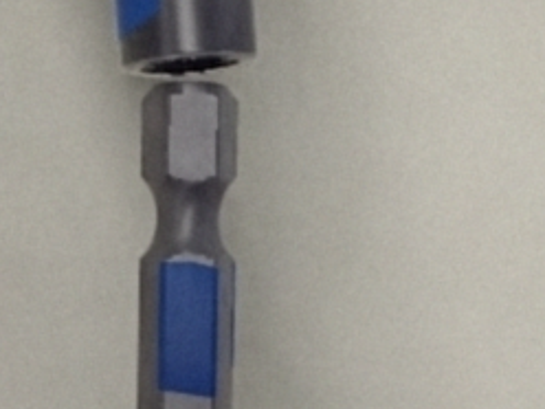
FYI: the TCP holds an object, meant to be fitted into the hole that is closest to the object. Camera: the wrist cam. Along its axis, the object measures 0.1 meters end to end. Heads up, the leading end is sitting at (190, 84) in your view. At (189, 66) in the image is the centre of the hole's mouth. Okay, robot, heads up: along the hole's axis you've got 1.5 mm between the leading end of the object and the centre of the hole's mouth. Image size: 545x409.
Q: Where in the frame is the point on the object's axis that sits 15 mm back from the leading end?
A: (186, 290)
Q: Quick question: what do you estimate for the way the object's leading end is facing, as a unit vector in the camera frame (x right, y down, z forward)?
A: [0.01, -1.00, -0.07]
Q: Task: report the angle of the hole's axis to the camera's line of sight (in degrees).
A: 83
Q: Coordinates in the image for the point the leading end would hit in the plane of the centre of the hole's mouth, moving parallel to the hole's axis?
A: (188, 63)
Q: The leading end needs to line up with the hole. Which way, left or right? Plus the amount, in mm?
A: 0 mm
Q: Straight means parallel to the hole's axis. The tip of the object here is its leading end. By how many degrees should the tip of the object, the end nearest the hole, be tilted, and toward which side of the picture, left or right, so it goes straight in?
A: 5° to the left
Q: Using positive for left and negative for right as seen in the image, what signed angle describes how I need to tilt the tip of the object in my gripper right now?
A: 5°
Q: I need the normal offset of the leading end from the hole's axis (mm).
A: 2
